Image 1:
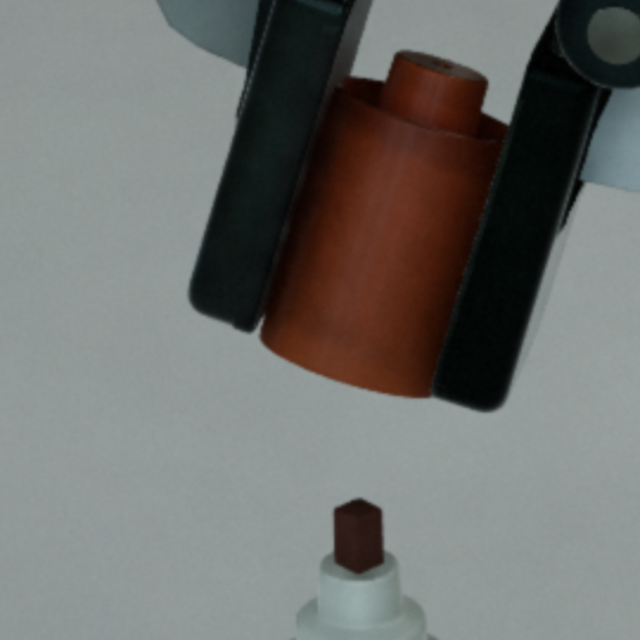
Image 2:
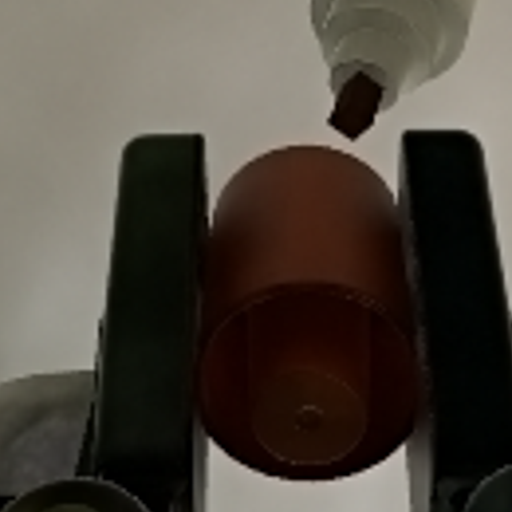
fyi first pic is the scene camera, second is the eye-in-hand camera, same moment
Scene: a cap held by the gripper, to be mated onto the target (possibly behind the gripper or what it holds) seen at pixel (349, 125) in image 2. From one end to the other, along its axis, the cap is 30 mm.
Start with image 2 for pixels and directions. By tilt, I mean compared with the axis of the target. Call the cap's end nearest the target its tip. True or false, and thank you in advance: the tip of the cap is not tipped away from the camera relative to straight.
False
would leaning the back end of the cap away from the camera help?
yes
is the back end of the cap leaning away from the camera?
no
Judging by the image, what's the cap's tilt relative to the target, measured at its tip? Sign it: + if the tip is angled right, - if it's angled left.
-10.4°
